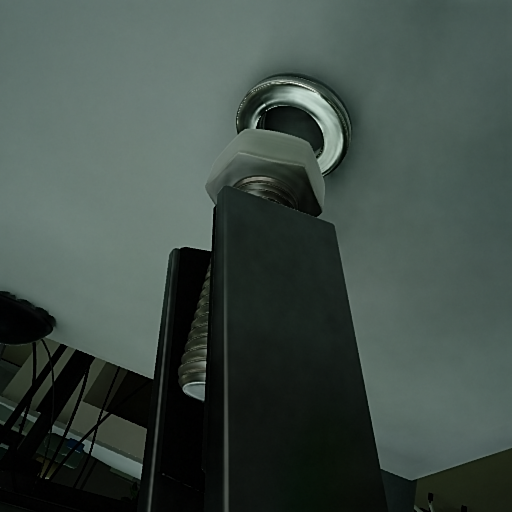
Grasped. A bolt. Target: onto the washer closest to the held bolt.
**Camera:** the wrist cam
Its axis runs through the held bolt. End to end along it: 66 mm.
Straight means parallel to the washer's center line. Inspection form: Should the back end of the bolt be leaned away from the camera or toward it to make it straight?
The back end should be leaned 3° away from the camera.
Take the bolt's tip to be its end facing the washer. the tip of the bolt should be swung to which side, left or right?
right
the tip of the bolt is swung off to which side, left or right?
left
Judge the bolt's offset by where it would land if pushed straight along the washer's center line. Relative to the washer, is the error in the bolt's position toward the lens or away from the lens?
Away from the lens
